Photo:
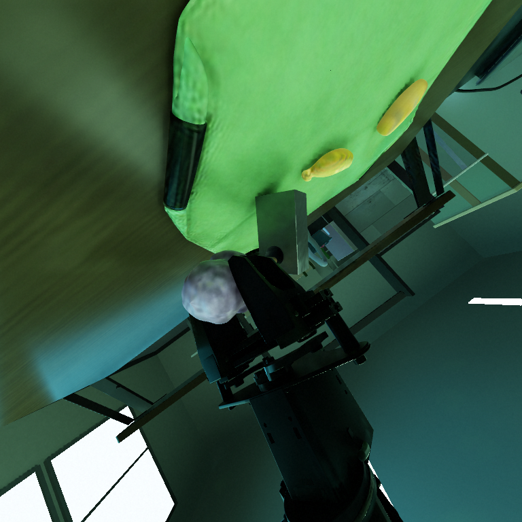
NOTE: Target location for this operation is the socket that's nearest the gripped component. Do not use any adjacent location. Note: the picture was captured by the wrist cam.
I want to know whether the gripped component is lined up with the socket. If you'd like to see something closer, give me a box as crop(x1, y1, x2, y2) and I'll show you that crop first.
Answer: crop(250, 210, 350, 310)
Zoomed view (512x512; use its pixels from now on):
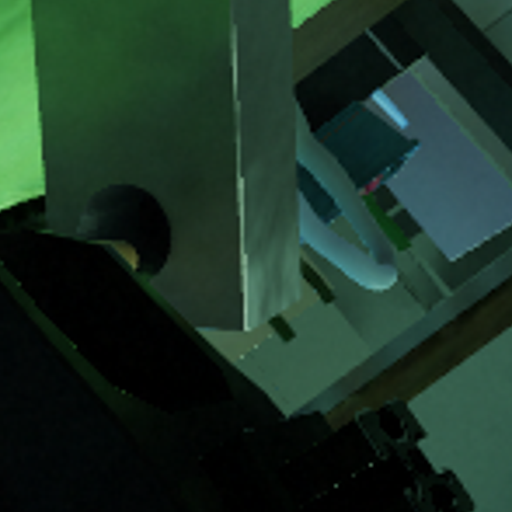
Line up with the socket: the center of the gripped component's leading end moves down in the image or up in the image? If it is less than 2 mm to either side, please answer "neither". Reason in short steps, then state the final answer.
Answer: Leading end at [127, 255], socket at [123, 235]
Gap along the axis ≈ 1.4 mm
Pushed straight in, it lands at [130, 254]
Its miss has a component of 20.4 px down in the image
Scale that way ≈ 5.77 px/mm
Offset = 20.4 / 5.77 = 3.5 mm
Answer: up
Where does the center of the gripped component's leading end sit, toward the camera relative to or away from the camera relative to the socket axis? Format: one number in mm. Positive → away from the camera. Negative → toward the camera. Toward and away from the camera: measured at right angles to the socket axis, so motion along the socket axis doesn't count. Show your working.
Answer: Leading end at [127, 255], socket at [123, 235]
Gap along the axis ≈ 1.4 mm
Pushed straight in, it lands at [130, 254]
Its miss has a component of 1.0 px toward the camera
Scale that way ≈ 5.06 px/mm
Offset = 1.0 / 5.06 = 0.2 mm
Answer: -0.2
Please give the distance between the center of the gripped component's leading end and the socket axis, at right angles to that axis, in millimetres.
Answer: 3.5 mm
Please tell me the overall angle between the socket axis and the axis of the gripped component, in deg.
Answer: 3 degrees
